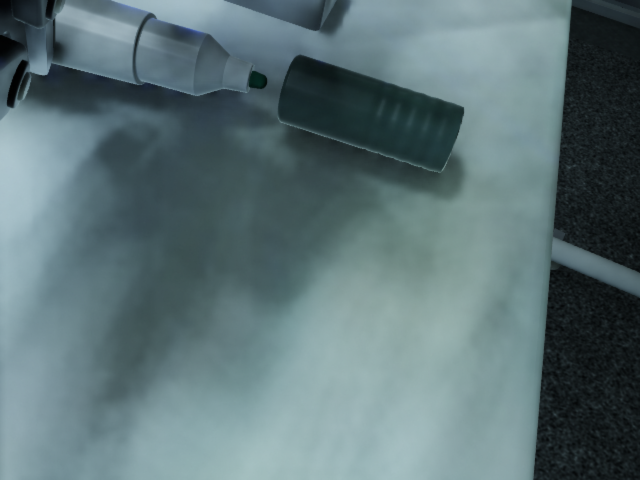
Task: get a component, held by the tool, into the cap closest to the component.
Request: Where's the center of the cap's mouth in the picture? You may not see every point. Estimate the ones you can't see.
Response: (288, 88)
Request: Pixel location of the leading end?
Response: (266, 83)
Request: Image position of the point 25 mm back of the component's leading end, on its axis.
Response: (167, 55)
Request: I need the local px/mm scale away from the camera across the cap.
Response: 0.8
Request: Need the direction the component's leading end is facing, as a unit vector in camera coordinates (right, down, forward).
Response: [0.97, 0.26, 0.04]
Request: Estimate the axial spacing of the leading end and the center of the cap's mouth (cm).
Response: 0.52
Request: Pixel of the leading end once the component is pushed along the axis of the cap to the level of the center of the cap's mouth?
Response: (286, 89)
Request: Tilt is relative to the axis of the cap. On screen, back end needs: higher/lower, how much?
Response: Higher, 2°
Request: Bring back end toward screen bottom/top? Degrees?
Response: Toward screen top, 2°
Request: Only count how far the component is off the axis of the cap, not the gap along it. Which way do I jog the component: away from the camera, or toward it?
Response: away
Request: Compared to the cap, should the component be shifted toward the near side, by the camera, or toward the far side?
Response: Toward the far side, 2.1 mm.
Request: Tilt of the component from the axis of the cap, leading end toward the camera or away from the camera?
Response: away
